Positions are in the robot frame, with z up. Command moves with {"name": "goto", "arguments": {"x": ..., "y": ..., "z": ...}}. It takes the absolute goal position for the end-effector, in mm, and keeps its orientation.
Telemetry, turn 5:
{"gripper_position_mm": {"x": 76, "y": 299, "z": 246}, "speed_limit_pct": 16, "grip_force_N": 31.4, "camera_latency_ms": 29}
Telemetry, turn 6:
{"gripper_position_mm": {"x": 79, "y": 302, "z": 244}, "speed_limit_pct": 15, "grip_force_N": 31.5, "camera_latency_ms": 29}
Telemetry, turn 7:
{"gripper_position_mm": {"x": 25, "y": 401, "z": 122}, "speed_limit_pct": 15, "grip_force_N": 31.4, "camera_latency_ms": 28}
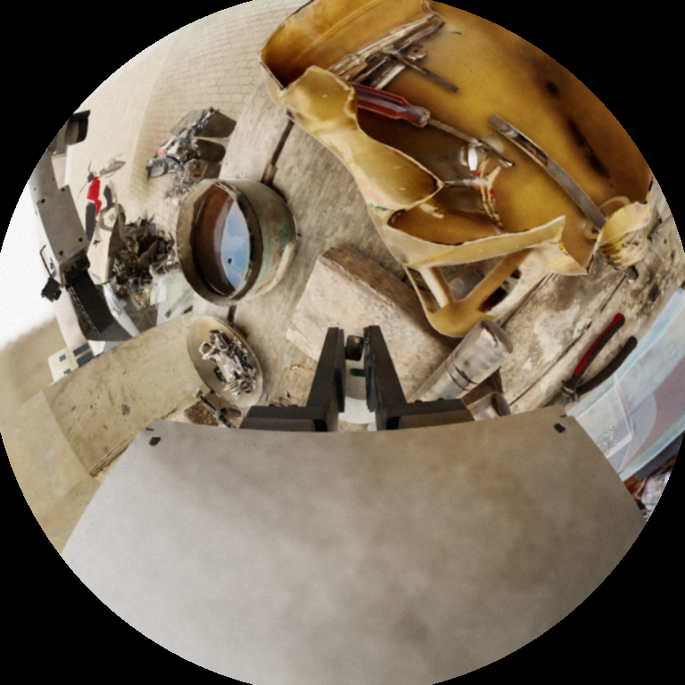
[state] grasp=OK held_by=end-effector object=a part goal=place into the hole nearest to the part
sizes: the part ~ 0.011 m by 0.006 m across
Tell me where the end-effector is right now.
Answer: {"x": 25, "y": 401, "z": 122}
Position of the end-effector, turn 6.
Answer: {"x": 79, "y": 302, "z": 244}
